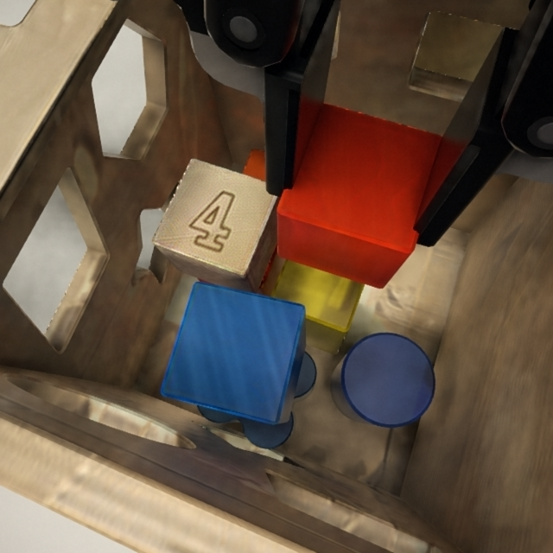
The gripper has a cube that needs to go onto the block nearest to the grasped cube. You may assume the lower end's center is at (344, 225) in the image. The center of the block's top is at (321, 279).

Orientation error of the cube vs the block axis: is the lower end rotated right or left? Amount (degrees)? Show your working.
Lower end at (344, 225)
20 mm back along its center line: (357, 188)
If it were straight, that would be at (352, 188)
The difference has a component of 5.0 px right
At about 4.54 px/mm, that's 5.0 / 4.54 = 1.1 mm
Its top leans asin(1.1 / 20) = 3° that way, so its lower end points left
Final answer: left, 3°

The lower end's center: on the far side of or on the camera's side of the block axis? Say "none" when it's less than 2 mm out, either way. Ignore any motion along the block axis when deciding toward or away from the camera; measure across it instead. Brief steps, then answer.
Lower end at (344, 225), block at (321, 279)
Gap along the axis ≈ 34.7 mm
Pushed straight on, it lands at (336, 267)
Its miss has a component of 14.5 px away from the camera
Scale that way ≈ 2.84 px/mm
Offset = 14.5 / 2.84 = 5.1 mm
Final answer: far side

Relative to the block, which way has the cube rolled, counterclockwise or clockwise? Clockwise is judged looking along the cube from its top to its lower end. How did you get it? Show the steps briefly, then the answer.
Across its lower end, its midline runs from (293, 209) to (397, 241)
Matched to the block, that would run from (294, 207) to (396, 243)
So it's rolled about 3° counterclockwise
Final answer: counterclockwise
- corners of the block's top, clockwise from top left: (297, 229), (375, 256), (347, 333), (266, 303)
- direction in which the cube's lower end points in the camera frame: [0.01, 0.30, 0.96]
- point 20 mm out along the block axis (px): (323, 259)
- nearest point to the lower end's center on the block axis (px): (325, 240)
